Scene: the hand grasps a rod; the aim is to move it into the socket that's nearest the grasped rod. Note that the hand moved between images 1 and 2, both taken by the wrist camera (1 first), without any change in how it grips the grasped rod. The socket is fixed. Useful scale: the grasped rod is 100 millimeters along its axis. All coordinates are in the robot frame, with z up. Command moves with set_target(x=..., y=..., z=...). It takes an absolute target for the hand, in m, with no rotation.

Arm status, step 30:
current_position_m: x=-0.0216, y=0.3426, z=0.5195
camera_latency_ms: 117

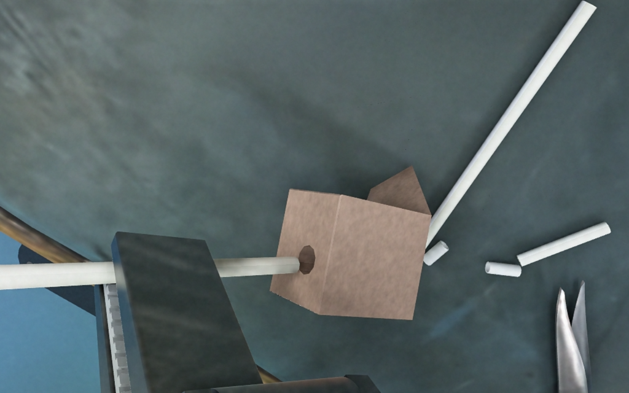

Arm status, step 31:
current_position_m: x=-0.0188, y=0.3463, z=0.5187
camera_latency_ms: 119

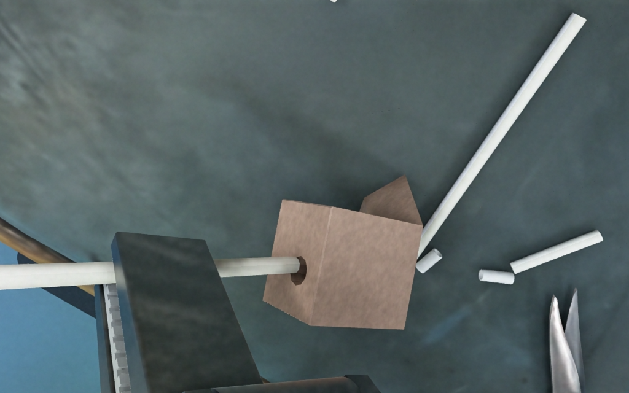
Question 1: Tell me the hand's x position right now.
-0.0188
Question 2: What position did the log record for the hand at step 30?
x=-0.0216, y=0.3426, z=0.5195
